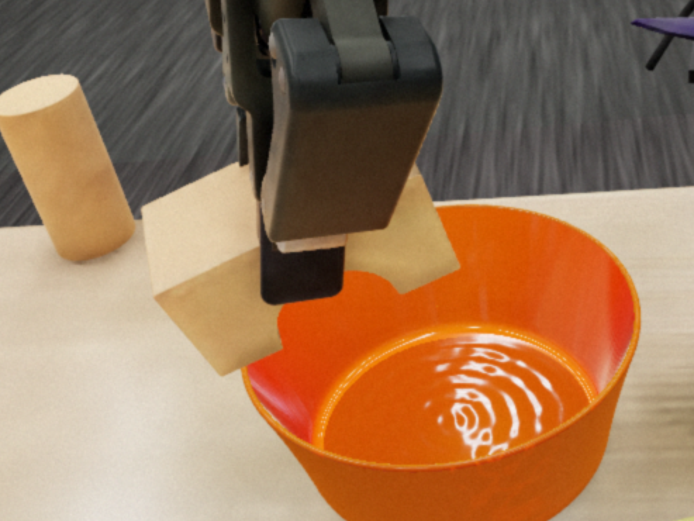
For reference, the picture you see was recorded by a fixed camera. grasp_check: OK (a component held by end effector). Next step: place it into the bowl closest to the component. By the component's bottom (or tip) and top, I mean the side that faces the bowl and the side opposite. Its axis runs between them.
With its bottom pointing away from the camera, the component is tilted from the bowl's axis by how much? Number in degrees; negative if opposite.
10
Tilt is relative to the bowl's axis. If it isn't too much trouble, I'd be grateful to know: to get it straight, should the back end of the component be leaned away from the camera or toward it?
Away
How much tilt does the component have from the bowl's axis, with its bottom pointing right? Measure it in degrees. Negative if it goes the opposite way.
10
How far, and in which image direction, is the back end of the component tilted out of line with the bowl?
10° to the left
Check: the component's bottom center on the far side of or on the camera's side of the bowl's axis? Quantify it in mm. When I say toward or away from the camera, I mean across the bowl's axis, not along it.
11.0 mm to the far side
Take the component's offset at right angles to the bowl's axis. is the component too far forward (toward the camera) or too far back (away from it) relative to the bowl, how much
too far back, 11.0 mm
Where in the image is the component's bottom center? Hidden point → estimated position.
(326, 279)
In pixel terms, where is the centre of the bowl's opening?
(436, 314)
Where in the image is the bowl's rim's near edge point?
(478, 457)
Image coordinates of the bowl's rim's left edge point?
(245, 357)
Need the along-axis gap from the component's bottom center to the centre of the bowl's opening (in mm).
13.5
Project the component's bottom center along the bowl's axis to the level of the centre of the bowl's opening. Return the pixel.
(335, 313)
